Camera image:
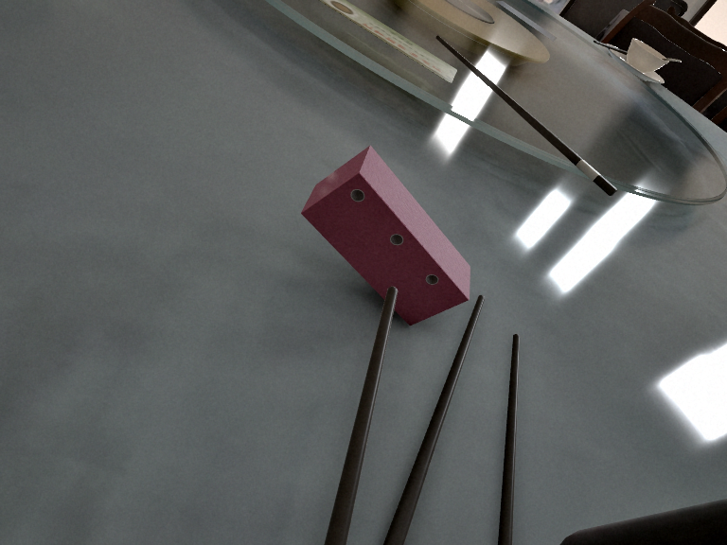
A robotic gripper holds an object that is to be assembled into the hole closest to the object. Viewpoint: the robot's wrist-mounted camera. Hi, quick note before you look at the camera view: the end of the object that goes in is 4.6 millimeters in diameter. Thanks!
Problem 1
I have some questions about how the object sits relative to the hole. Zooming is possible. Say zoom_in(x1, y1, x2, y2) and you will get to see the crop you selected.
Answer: zoom_in(320, 190, 460, 330)
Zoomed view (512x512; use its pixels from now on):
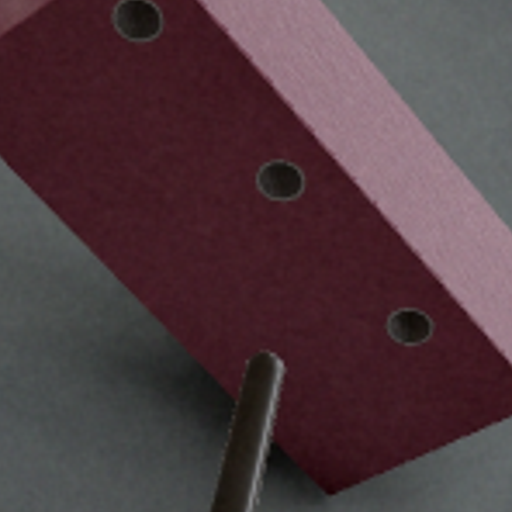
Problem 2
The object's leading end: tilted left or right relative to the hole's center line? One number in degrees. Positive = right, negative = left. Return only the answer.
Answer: 1
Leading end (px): (266, 361)
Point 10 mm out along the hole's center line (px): (270, 226)
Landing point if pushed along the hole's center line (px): (303, 186)
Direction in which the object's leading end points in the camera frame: [0.20, -0.67, 0.71]
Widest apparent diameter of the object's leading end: 38 px
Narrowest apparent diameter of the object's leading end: 27 px
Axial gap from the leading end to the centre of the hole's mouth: 3.5 cm
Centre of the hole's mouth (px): (280, 180)
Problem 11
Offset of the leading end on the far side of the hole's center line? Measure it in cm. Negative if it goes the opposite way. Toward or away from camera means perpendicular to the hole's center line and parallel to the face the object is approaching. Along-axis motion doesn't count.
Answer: 0.0
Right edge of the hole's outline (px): (301, 185)
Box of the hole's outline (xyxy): [259, 163, 302, 198]
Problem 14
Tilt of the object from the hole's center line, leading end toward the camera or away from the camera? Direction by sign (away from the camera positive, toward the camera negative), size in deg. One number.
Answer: -4
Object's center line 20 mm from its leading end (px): (237, 492)
